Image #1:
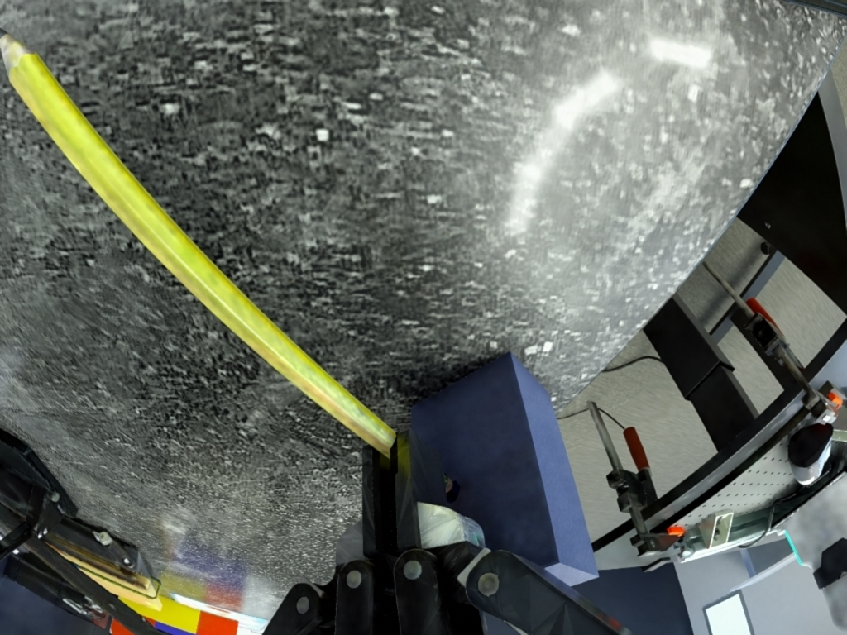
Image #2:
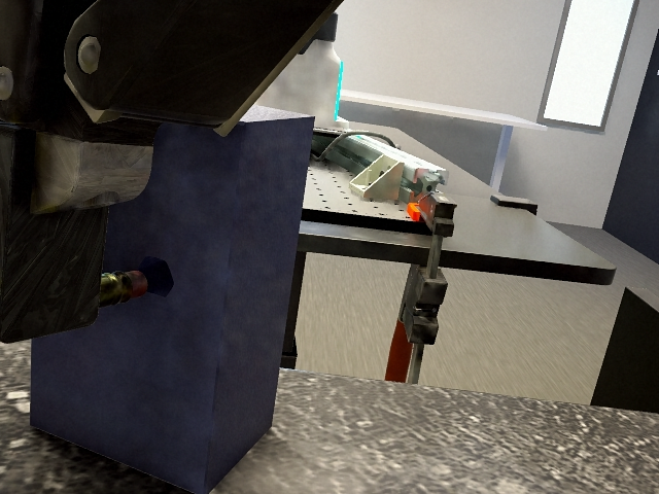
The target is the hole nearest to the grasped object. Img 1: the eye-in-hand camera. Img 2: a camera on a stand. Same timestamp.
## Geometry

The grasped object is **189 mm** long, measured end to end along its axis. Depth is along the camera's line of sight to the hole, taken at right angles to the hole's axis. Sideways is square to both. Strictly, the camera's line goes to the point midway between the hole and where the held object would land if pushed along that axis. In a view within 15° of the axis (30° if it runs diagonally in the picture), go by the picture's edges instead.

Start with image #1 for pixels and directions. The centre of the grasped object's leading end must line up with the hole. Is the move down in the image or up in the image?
down
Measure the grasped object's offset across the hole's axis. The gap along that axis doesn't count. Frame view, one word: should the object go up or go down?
down
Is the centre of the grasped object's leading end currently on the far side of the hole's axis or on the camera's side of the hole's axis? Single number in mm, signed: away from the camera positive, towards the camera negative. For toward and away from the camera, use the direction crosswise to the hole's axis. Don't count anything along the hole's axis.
-0.6
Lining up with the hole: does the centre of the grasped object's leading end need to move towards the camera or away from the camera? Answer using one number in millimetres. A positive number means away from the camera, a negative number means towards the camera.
0.6
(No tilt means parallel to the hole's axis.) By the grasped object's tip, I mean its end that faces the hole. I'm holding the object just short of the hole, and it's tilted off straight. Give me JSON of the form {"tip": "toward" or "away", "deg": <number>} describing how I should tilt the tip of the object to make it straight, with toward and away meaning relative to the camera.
{"tip": "toward", "deg": 10}
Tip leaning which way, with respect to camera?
Away from the camera.
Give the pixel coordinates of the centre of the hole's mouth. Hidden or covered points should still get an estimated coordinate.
[449, 491]
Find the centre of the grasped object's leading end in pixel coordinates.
[446, 486]
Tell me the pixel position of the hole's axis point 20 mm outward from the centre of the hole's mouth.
[414, 472]
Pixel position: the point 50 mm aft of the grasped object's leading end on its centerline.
[367, 425]
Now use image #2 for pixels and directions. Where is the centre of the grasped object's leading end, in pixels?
[139, 283]
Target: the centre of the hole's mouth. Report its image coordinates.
[154, 278]
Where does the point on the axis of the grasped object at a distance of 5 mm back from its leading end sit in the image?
[122, 286]
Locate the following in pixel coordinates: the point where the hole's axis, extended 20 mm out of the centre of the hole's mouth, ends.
[96, 303]
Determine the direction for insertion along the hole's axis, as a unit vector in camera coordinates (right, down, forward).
[0.36, -0.22, 0.91]
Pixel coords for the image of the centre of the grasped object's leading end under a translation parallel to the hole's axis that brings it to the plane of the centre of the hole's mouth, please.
[149, 279]
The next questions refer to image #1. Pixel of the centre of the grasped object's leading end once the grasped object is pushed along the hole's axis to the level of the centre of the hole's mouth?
[451, 489]
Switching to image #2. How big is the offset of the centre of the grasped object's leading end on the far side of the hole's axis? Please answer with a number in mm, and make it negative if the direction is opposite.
1.6
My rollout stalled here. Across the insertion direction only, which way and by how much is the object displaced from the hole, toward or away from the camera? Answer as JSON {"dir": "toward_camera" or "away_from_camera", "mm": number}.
{"dir": "away_from_camera", "mm": 1.6}
